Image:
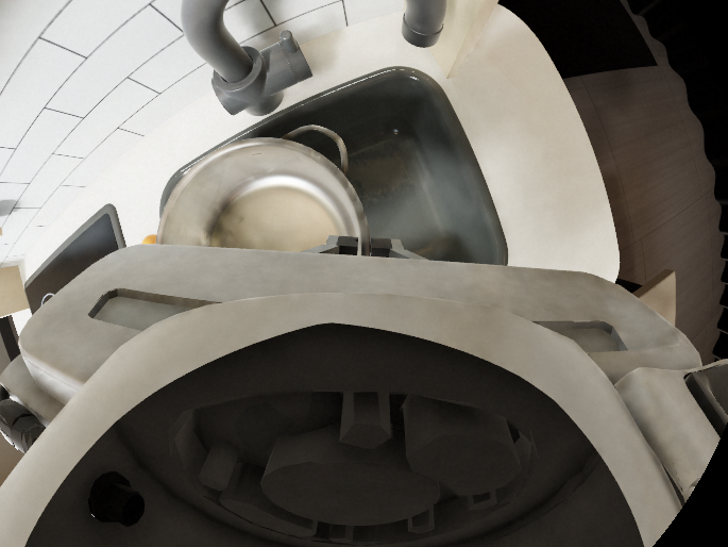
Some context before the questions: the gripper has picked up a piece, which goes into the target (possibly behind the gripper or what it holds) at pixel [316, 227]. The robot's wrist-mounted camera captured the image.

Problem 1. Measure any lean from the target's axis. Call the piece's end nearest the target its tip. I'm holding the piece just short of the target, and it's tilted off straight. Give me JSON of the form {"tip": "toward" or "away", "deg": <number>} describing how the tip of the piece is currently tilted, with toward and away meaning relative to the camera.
{"tip": "away", "deg": 5}
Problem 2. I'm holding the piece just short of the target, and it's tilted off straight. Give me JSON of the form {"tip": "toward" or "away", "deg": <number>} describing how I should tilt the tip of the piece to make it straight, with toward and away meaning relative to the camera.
{"tip": "toward", "deg": 5}
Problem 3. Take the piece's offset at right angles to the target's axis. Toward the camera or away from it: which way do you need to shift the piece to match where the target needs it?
Toward
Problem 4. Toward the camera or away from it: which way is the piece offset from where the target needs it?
Away
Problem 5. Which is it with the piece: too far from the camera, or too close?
Too far from the camera, 29.4 mm.
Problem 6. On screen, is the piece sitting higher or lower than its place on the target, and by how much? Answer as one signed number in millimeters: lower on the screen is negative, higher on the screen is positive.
-11.1 mm
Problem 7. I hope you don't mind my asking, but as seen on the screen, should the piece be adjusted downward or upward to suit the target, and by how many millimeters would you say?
Upward, 11.1 mm
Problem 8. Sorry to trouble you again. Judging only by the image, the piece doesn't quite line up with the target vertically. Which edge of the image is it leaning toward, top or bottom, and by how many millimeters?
Bottom, 11.1 mm
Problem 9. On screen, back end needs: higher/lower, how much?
Lower, 8°
